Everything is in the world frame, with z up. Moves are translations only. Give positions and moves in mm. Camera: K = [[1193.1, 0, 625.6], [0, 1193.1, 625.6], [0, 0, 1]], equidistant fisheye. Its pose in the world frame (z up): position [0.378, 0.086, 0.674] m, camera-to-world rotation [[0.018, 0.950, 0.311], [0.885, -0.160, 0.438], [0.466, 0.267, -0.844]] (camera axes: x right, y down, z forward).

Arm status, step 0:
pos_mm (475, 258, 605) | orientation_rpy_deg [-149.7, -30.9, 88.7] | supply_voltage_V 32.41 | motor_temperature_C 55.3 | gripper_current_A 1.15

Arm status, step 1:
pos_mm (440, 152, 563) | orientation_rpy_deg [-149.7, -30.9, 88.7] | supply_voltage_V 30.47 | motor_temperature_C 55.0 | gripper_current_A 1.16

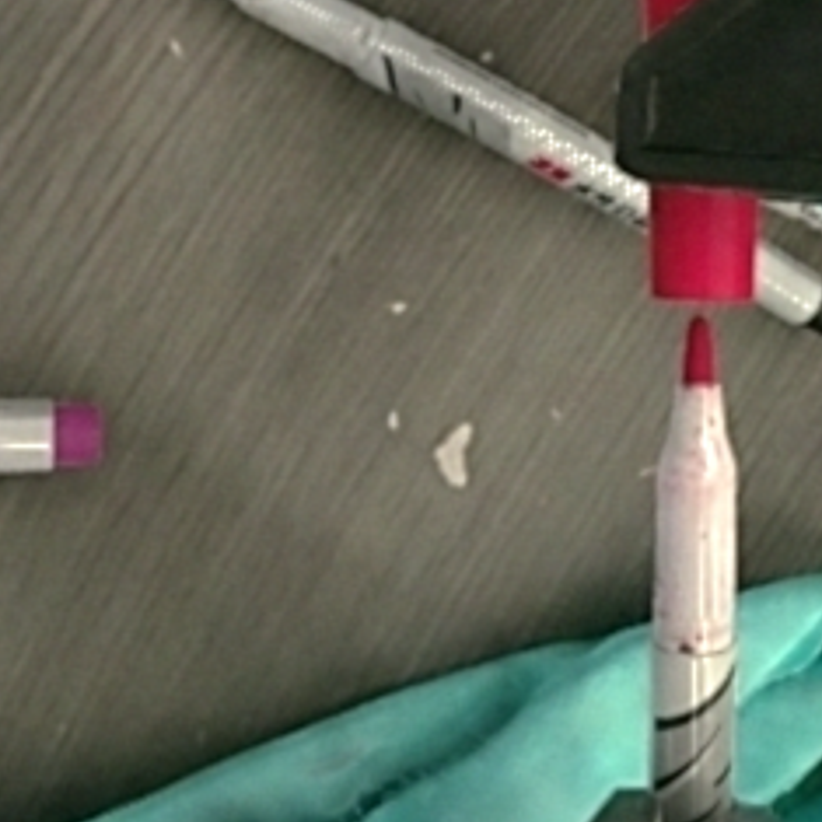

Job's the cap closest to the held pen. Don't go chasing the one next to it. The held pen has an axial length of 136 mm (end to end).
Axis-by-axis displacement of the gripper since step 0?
(-35, -106, -42)
